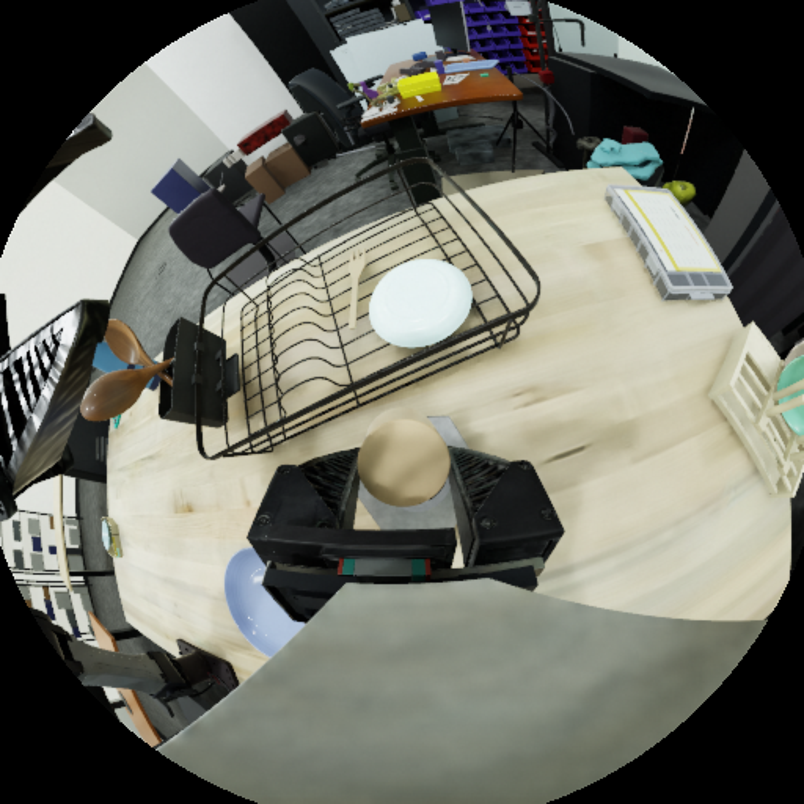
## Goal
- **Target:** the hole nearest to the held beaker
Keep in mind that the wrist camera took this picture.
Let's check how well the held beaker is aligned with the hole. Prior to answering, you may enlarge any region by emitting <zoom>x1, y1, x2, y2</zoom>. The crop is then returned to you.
<zoom>300, 350, 540, 590</zoom>
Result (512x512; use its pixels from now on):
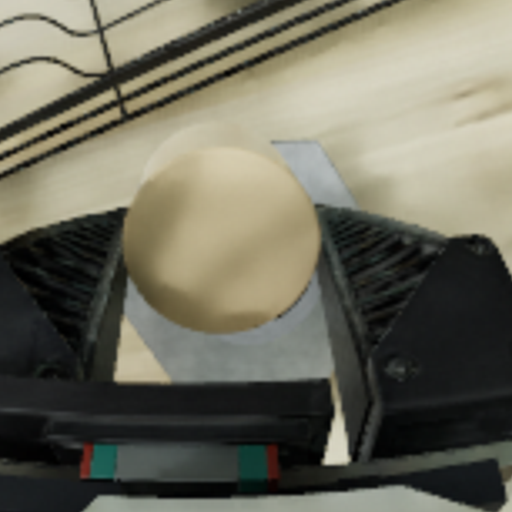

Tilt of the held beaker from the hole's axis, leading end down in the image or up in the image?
up

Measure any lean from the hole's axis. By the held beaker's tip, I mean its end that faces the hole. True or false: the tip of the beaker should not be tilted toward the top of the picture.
True

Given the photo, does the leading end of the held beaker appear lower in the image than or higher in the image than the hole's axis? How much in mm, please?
higher, 32.5 mm

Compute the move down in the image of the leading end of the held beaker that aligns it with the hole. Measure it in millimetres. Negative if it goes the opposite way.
32.5

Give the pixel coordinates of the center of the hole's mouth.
[249, 273]

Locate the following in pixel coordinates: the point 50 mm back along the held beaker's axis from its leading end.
[221, 238]

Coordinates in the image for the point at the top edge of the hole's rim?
[249, 198]

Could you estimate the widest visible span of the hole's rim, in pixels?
152 px

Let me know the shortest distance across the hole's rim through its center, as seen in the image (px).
145 px

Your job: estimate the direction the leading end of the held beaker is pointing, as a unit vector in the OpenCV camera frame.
[-0.03, -0.11, 0.99]

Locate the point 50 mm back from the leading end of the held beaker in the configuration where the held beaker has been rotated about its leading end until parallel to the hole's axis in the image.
[219, 214]

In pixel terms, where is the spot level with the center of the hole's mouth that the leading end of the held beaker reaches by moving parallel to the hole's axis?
[216, 194]
